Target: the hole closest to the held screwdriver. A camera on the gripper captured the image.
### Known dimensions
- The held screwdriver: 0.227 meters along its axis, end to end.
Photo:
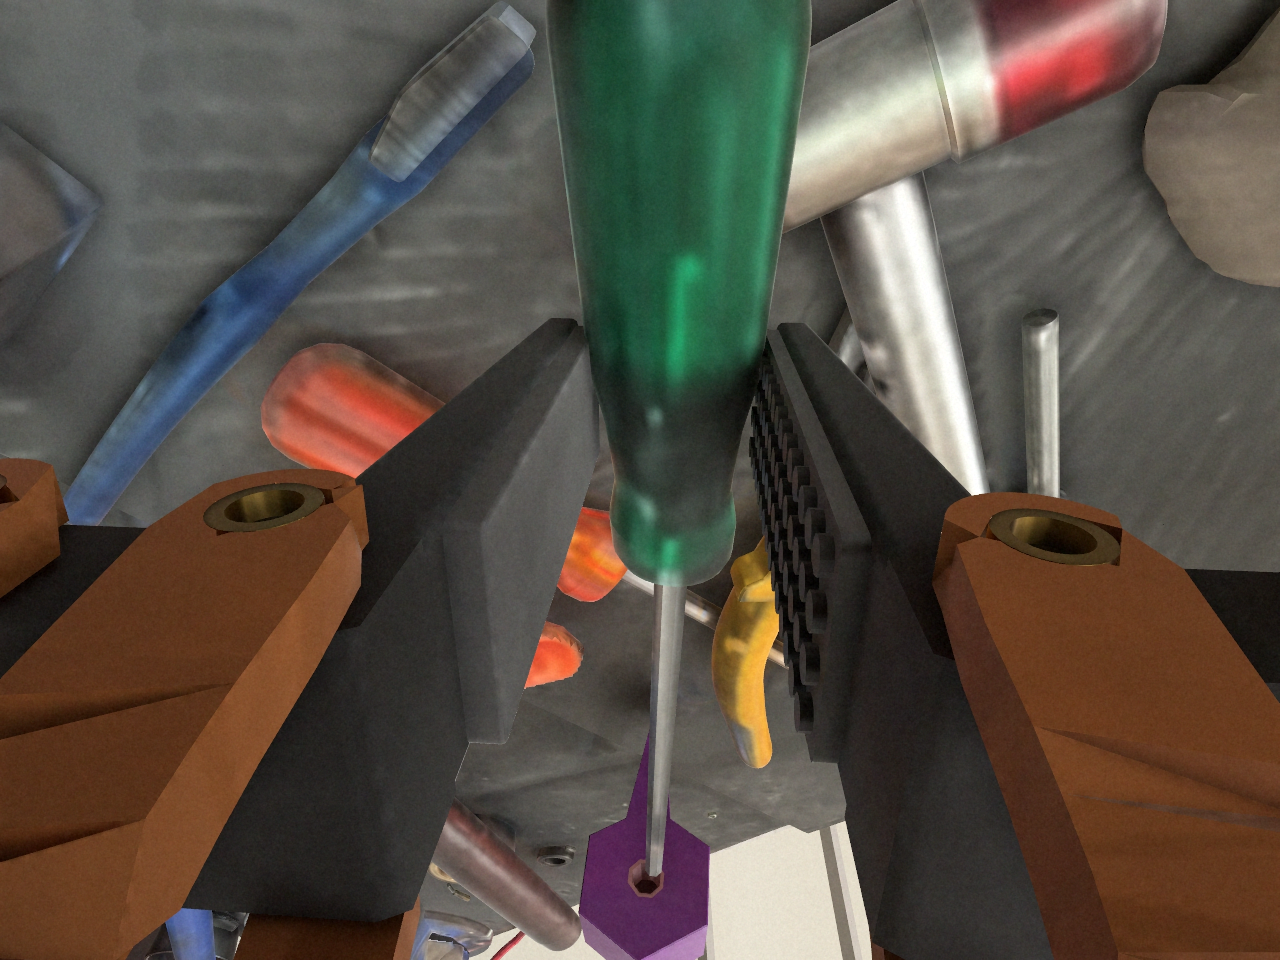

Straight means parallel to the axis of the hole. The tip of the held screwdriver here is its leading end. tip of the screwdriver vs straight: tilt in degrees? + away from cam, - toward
-3°
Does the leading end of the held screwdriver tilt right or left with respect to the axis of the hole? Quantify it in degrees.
1 deg left
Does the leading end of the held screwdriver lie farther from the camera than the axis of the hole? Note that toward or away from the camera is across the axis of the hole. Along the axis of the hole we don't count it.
no
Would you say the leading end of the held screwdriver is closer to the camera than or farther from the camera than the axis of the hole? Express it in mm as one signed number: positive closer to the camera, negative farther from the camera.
5
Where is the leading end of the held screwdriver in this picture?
[653, 868]
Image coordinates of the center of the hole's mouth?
[645, 878]
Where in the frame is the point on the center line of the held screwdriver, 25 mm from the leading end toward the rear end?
[654, 830]
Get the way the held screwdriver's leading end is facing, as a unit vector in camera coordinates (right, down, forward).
[0.01, 0.77, 0.64]
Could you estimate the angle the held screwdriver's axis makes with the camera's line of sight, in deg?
22
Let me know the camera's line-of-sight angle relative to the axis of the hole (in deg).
18
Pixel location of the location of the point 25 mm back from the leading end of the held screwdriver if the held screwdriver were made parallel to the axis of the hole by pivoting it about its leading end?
[653, 835]
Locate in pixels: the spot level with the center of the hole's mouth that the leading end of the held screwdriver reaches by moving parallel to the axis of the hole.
[654, 894]
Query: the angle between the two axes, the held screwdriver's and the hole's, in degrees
3
